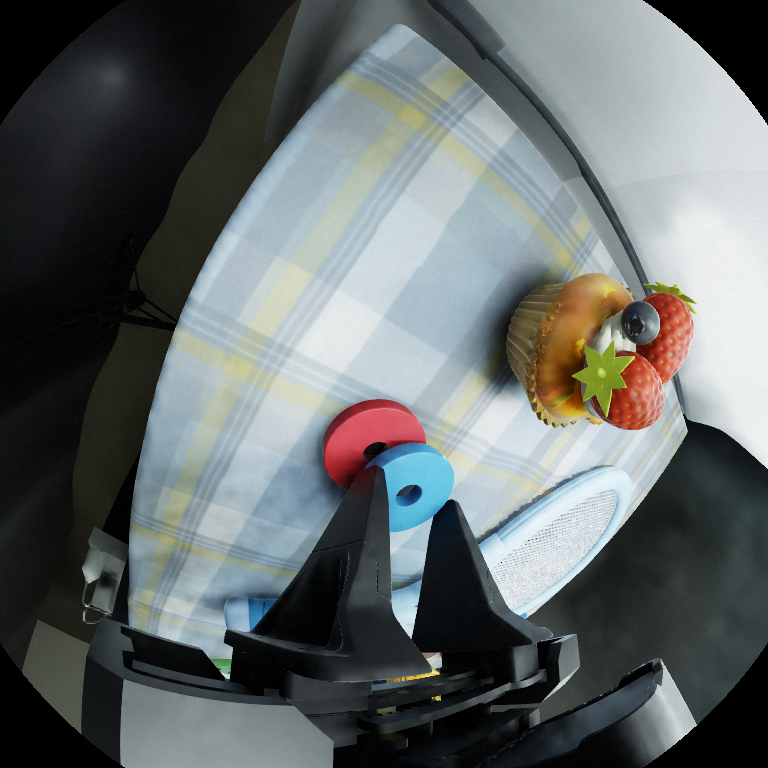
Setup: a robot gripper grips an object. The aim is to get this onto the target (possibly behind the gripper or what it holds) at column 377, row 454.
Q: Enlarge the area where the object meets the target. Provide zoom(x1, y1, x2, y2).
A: zoom(230, 320, 480, 570)
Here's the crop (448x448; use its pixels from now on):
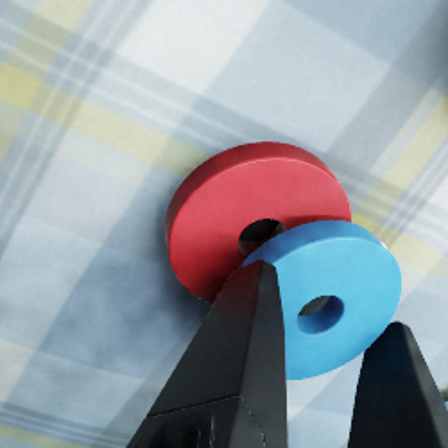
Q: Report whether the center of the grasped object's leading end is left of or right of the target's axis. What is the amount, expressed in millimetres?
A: right, 4.1 mm
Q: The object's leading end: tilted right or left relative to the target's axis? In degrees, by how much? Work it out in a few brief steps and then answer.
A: Leading end at (308, 295)
10 mm back along its center line: (324, 321)
If it were straight, that would be at (321, 323)
The difference has a component of 3.5 px right
At about 4.35 px/mm, that's 3.5 / 4.35 = 0.8 mm
Its tail end leans asin(0.8 / 10) = 5° that way, so its leading end points left
Answer: left, 5°
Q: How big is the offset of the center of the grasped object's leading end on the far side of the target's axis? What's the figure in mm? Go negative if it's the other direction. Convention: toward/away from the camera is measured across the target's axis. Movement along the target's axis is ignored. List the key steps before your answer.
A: Leading end at (308, 295), target at (263, 240)
Gap along the axis ≈ 5.0 mm
Pushed straight on, it lands at (301, 282)
Its miss has a component of 54.0 px away from the camera
Scale that way ≈ 3.03 px/mm
Offset = 54.0 / 3.03 = 17.8 mm
Answer: 17.8
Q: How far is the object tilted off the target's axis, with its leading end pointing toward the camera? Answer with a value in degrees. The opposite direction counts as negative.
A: -1
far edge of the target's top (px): (292, 300)
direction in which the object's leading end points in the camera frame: [-0.34, -0.36, 0.87]
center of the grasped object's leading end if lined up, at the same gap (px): (269, 254)
